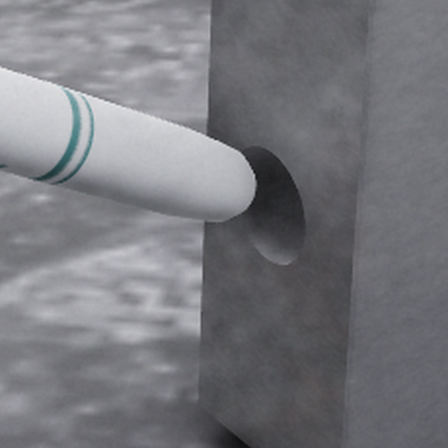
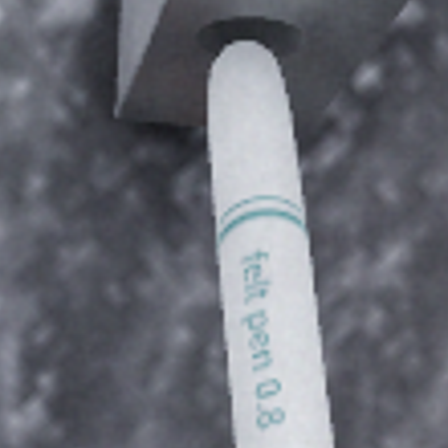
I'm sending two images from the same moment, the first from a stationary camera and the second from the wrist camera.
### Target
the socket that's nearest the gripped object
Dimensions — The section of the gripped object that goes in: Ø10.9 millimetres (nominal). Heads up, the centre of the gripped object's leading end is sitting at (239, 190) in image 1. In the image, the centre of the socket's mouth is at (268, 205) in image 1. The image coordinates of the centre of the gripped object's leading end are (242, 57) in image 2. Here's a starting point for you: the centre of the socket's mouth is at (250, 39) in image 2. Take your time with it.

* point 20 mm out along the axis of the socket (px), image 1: (127, 251)
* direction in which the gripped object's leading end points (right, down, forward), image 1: [0.75, 0.21, 0.63]
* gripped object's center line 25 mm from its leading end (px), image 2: (258, 200)
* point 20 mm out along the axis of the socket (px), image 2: (241, 195)
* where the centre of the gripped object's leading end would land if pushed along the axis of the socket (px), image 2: (243, 31)
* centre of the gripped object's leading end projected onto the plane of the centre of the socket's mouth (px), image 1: (262, 183)

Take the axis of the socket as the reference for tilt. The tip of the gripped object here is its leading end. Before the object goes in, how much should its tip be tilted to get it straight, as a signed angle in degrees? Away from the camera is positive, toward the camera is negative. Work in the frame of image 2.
-30°

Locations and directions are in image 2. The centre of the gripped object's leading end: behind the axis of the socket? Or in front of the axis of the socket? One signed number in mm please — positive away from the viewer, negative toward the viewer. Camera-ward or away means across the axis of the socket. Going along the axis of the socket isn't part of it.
-2.6

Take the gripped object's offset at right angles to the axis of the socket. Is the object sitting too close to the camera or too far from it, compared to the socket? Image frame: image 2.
Too close

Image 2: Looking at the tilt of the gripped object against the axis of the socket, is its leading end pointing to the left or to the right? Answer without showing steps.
left

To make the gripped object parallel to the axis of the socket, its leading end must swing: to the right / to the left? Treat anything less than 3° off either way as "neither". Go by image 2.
right

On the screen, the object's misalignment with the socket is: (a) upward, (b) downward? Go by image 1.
(a) upward

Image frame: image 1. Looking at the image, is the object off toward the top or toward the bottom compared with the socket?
It's off toward the top of the image.
